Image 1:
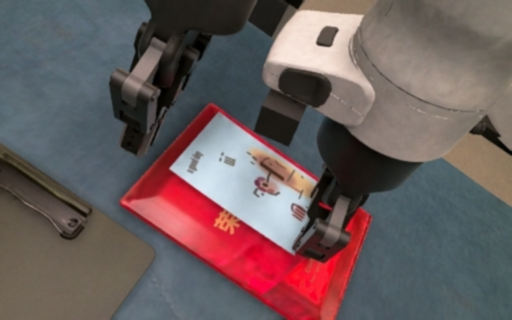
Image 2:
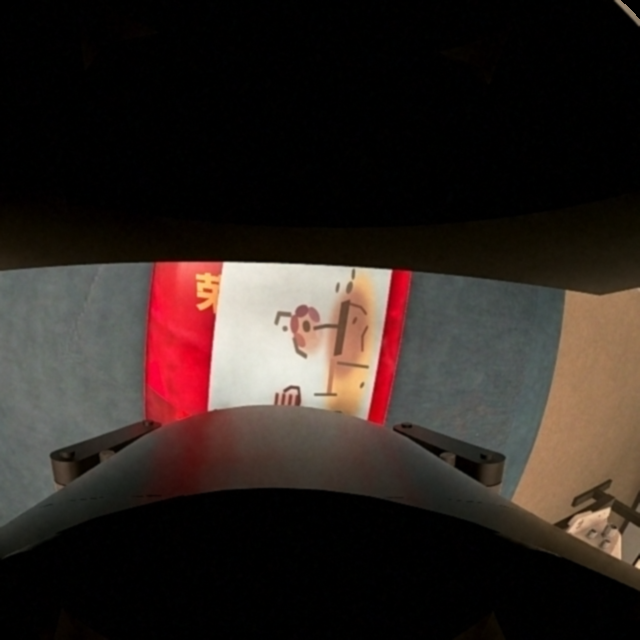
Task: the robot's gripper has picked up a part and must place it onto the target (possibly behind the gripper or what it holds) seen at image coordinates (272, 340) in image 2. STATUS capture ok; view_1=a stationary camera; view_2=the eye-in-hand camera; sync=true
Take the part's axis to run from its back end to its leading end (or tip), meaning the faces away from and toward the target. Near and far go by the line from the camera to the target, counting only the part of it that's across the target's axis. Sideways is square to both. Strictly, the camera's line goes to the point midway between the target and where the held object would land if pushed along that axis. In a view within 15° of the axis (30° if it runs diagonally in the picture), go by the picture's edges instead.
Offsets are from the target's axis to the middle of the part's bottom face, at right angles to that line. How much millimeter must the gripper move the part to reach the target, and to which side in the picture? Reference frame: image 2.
15.0 mm to the left
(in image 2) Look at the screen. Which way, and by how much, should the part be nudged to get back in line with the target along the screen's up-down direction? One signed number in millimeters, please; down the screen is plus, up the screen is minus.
+4.6 mm
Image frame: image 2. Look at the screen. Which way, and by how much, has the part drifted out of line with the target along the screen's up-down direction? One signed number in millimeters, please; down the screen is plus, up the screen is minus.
-4.6 mm
